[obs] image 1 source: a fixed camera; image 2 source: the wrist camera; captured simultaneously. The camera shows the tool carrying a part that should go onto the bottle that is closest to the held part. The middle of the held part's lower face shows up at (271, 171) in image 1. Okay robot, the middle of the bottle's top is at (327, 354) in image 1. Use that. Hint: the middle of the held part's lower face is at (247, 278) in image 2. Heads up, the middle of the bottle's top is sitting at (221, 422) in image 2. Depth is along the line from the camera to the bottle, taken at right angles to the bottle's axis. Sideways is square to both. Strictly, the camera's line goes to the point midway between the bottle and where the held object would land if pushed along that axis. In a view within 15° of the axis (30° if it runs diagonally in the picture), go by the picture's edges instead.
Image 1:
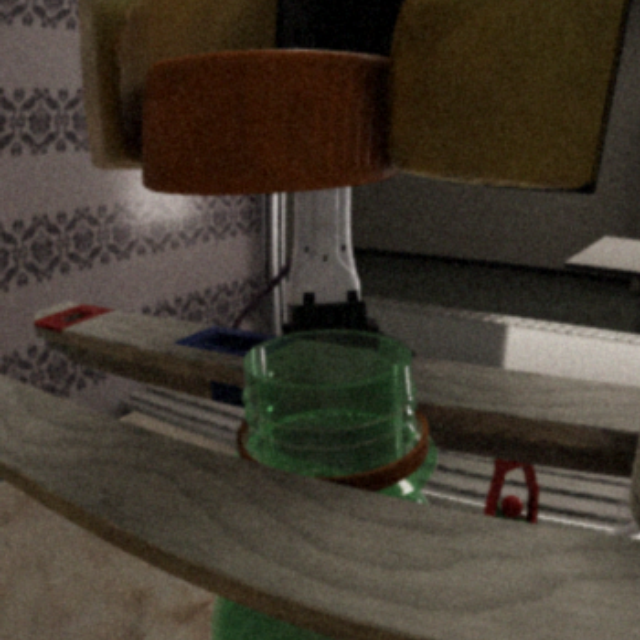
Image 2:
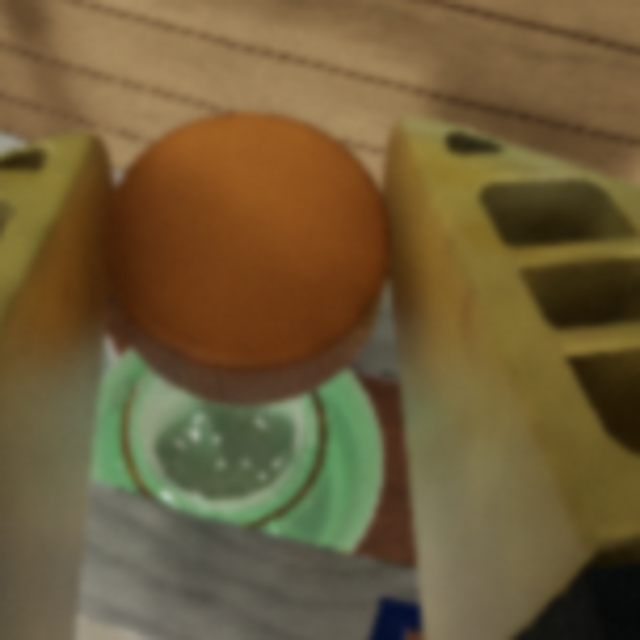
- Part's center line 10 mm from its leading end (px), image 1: (274, 82)
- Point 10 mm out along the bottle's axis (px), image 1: (325, 285)
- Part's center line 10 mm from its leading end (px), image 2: (246, 239)
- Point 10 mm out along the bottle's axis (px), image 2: (220, 411)
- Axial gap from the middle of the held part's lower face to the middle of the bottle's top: 26 mm
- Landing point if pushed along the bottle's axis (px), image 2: (245, 330)
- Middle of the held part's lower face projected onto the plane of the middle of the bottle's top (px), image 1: (278, 387)

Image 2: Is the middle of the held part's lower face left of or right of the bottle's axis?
Right

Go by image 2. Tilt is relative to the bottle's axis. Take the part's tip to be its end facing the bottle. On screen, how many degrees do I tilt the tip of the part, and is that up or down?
7°, up

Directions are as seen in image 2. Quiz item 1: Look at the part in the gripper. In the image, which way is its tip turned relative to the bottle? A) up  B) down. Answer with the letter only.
B

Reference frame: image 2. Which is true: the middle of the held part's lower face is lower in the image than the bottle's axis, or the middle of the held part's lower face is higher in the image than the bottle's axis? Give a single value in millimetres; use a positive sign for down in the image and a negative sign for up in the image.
-13
